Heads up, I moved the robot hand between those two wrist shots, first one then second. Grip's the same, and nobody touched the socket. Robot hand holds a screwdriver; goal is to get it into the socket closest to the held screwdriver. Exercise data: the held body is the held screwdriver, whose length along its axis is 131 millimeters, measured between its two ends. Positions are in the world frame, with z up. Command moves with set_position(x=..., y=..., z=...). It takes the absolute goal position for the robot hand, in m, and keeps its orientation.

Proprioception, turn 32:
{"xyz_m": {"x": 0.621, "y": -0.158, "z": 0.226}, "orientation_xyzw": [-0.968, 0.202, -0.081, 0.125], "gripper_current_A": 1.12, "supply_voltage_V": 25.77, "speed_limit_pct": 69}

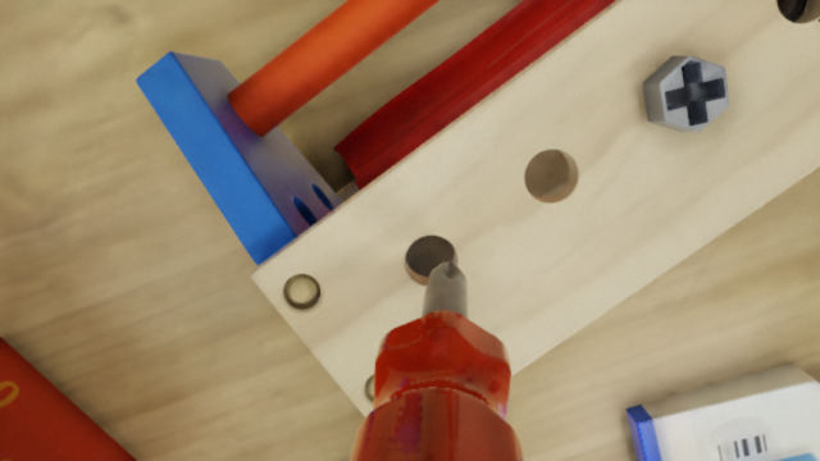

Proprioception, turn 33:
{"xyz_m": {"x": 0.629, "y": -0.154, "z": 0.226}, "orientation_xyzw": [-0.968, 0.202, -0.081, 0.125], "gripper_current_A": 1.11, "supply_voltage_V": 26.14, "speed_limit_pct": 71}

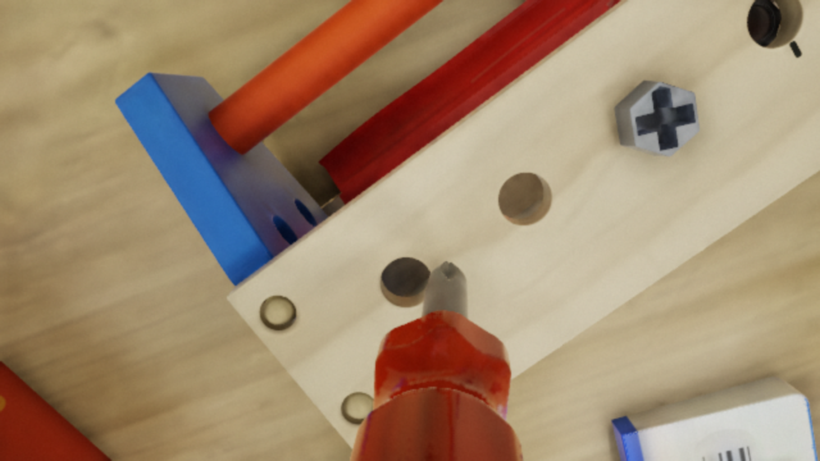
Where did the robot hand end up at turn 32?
{"x": 0.621, "y": -0.158, "z": 0.226}
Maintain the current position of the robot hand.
set_position(x=0.629, y=-0.154, z=0.226)
